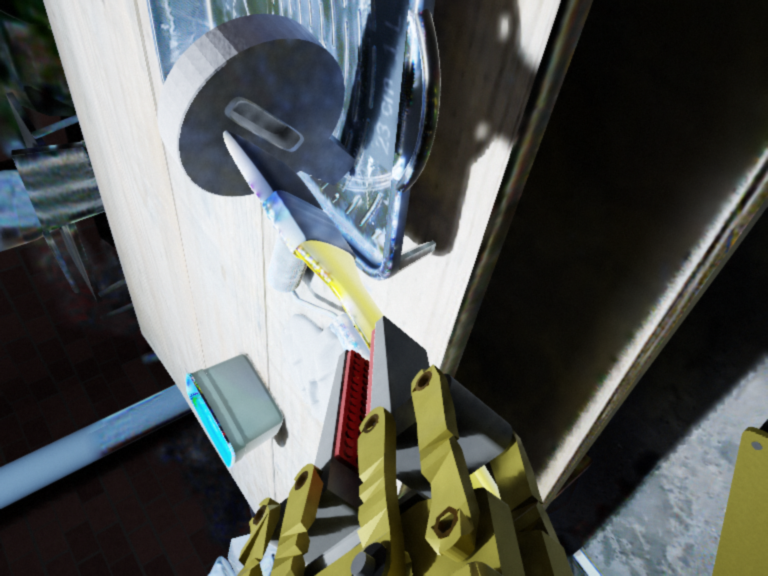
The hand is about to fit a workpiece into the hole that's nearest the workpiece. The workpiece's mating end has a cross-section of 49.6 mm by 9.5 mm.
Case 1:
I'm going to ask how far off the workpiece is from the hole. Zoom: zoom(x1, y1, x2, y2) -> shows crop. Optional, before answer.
zoom(70, 10, 450, 390)
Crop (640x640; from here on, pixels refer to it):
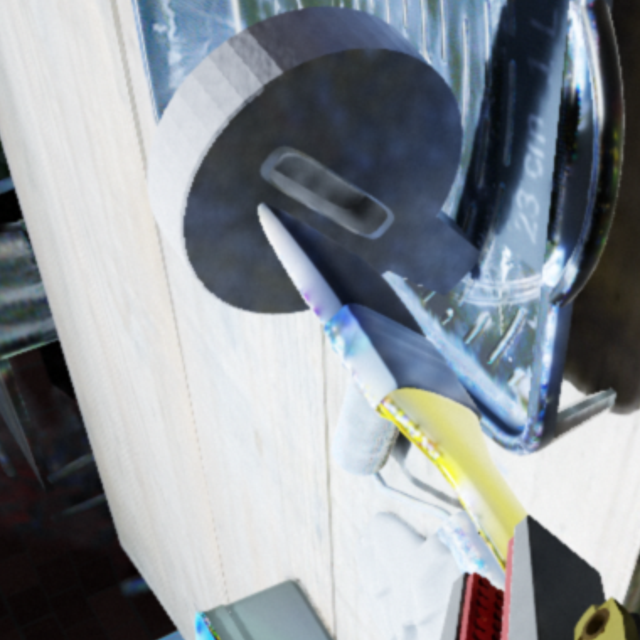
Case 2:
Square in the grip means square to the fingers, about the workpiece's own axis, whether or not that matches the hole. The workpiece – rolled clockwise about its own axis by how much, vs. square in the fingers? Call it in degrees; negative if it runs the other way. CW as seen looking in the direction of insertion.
7
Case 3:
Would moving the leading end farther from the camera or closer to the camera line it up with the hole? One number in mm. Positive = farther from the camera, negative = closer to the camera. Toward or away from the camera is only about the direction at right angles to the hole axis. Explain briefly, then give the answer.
Leading end at [315, 237], hole at [333, 196]
Gap along the axis ≈ 14.8 mm
Pushed straight in, it lands at [290, 204]
Its miss has a component of 20.4 px closer to the camera
Scale that way ≈ 2.36 px/mm
Offset = 20.4 / 2.36 = 8.6 mm
Answer: 8.6
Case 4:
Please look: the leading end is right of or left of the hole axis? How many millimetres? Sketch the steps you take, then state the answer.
Leading end at [315, 237], hole at [333, 196]
Gap along the axis ≈ 14.8 mm
Pushed straight in, it lands at [290, 204]
Its miss has a component of 38.6 px left
Scale that way ≈ 3.39 px/mm
Offset = 38.6 / 3.39 = 11.4 mm
Answer: 11.4 mm left
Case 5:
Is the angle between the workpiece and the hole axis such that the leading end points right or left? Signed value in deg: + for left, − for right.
-4
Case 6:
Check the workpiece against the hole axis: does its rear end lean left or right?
Left
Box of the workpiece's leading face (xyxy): [259, 202, 364, 267]
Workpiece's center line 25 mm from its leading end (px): [356, 299]
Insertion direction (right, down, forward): [-0.58, -0.73, 0.35]
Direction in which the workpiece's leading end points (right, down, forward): [-0.53, -0.77, 0.35]
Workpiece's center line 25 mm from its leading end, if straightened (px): [361, 296]
